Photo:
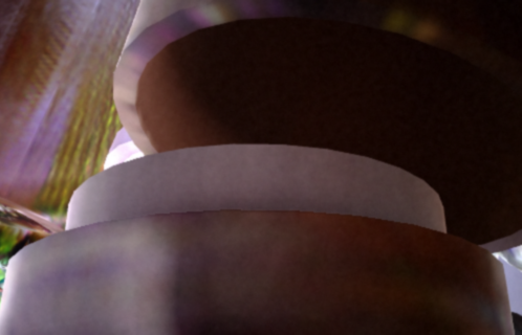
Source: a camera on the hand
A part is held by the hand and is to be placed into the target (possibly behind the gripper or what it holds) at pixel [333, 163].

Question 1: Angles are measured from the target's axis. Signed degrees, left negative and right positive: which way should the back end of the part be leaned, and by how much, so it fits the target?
-15°
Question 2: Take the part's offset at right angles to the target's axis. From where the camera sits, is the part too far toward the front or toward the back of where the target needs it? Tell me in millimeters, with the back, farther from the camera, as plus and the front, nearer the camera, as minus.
+10.8 mm
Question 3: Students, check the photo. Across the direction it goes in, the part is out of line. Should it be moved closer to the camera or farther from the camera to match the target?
Closer
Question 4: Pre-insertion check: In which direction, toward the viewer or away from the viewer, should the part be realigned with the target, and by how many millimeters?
Toward the viewer, 10.8 mm
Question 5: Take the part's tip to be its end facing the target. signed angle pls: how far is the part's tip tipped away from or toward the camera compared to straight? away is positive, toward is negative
-3°
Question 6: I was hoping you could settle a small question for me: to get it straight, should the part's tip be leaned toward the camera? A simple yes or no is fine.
No
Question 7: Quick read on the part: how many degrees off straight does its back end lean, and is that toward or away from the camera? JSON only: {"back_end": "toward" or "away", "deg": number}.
{"back_end": "away", "deg": 3}
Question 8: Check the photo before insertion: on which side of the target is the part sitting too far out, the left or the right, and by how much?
The left, 10.5 mm
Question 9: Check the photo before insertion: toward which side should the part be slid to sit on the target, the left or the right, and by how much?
The right, 10.5 mm
